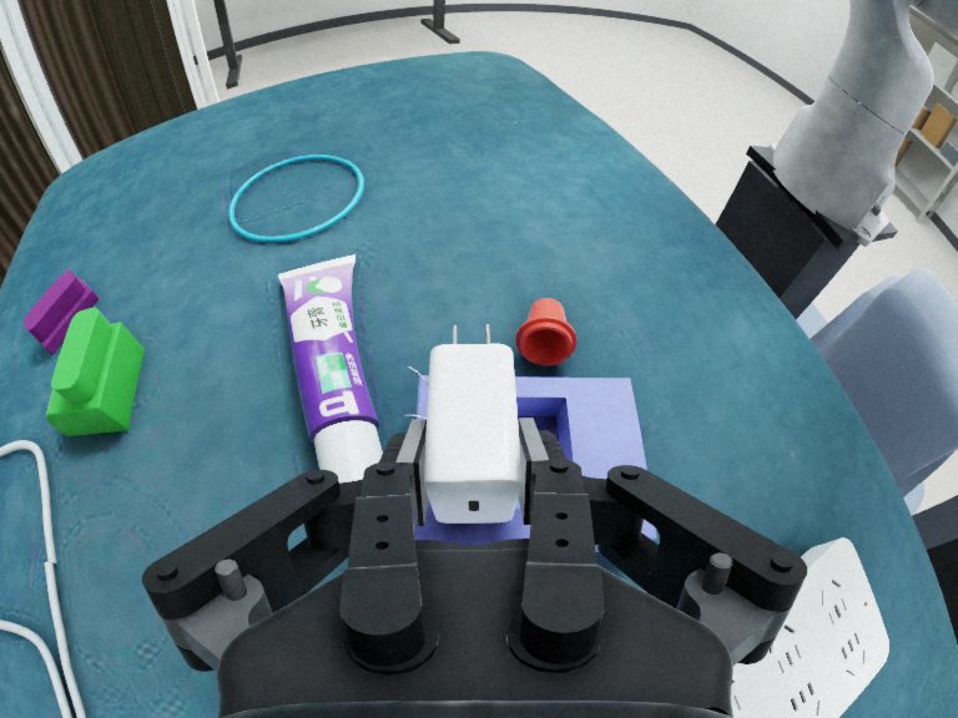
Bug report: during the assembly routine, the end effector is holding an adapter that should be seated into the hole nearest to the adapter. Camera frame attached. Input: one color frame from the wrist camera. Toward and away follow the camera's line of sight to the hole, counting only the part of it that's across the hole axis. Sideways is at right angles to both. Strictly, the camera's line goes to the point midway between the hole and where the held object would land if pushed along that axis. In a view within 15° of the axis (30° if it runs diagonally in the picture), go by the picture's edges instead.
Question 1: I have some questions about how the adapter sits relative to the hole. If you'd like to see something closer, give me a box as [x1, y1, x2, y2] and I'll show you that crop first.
[270, 280, 650, 660]
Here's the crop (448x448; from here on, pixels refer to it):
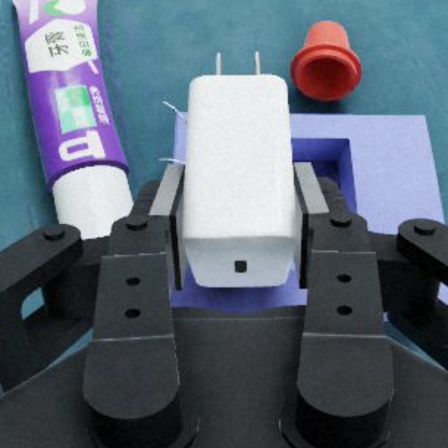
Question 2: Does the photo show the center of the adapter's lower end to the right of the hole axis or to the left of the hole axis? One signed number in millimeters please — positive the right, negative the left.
-23.4
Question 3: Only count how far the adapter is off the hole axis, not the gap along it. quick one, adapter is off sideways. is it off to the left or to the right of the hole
to the left
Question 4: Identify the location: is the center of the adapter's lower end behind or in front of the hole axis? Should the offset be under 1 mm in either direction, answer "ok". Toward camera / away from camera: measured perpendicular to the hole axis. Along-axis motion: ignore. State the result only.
In front
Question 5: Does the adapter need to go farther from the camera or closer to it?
Farther from the camera, by 18.0 mm.
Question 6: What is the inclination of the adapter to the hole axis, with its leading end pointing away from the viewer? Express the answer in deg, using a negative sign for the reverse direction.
-3
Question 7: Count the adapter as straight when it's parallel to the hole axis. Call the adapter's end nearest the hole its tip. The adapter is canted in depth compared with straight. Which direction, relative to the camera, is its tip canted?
Toward the camera
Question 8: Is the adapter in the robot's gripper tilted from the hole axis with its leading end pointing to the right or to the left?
Right
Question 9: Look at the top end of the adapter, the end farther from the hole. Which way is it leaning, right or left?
Left
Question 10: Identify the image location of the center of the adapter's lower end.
[240, 218]
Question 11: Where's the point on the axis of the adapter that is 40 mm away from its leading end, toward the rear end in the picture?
[238, 164]
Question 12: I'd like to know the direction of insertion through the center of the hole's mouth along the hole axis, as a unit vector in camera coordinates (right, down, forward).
[-0.06, 0.53, 0.85]
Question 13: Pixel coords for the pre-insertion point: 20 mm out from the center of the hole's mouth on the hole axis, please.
[326, 180]
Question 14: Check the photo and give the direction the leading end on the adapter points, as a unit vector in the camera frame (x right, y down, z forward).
[0.00, 0.59, 0.81]
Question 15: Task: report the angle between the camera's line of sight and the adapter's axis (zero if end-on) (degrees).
22 degrees
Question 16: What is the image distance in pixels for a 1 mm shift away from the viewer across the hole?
2.5
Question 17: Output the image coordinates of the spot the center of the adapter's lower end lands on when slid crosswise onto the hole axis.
[318, 196]
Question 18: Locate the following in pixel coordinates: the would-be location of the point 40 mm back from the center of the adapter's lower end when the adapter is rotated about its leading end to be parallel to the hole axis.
[247, 174]
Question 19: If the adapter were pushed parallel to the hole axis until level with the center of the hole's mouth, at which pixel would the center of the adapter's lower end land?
[239, 222]
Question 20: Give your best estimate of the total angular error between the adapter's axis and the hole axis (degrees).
6 degrees
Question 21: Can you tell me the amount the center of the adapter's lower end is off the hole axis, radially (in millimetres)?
29.5 mm
